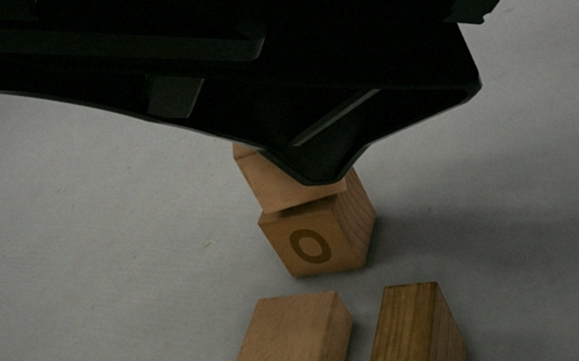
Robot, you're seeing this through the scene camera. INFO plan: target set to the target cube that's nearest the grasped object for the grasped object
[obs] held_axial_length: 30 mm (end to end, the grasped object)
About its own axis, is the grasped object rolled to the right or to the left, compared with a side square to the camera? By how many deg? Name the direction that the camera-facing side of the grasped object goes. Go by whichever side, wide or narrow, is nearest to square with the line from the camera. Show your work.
Across its bottom, its midline runs from [262, 185] to [340, 160]
Square to the camera, that would run from [263, 190] to [338, 155]
So it's rolled about 11° to the left
Answer: left, 11°

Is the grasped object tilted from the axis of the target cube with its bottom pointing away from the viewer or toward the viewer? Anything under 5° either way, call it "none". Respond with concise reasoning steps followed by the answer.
If it were straight, the grasped object would be seen about 59° from end-on
It's seen about 46° from end-on
Its tail end leans 59 - 46 = 13° toward the viewer, so its bottom points away from the viewer
Answer: away

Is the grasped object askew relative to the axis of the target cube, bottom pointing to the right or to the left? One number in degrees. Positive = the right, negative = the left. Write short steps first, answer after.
Bottom at [301, 173]
10 mm back along its center line: [292, 154]
If it were straight, that would be at [289, 151]
The difference has a component of 1.6 px to the right
At about 2.87 px/mm, that's 1.6 / 2.87 = 0.6 mm
Its tail end leans asin(0.6 / 10) = 3° that way, so its bottom points to the left
Answer: -3

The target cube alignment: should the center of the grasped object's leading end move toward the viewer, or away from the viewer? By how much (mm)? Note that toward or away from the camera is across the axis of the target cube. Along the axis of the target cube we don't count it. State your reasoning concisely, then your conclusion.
Bottom at [301, 173], target cube at [302, 188]
Gap along the axis ≈ 5.3 mm
Pushed straight on, it lands at [307, 184]
Its miss has a component of 1.8 px away from the viewer
Scale that way ≈ 1.47 px/mm
Offset = 1.8 / 1.47 = 1.2 mm
Answer: toward, 1.2 mm

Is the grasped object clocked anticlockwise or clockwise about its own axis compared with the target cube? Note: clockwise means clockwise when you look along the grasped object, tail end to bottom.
anticlockwise

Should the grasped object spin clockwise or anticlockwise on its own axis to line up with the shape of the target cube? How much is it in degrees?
clockwise, 18°
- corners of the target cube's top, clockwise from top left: [278, 169], [348, 154], [331, 210], [255, 223]
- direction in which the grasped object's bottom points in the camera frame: [0.32, 0.63, 0.70]
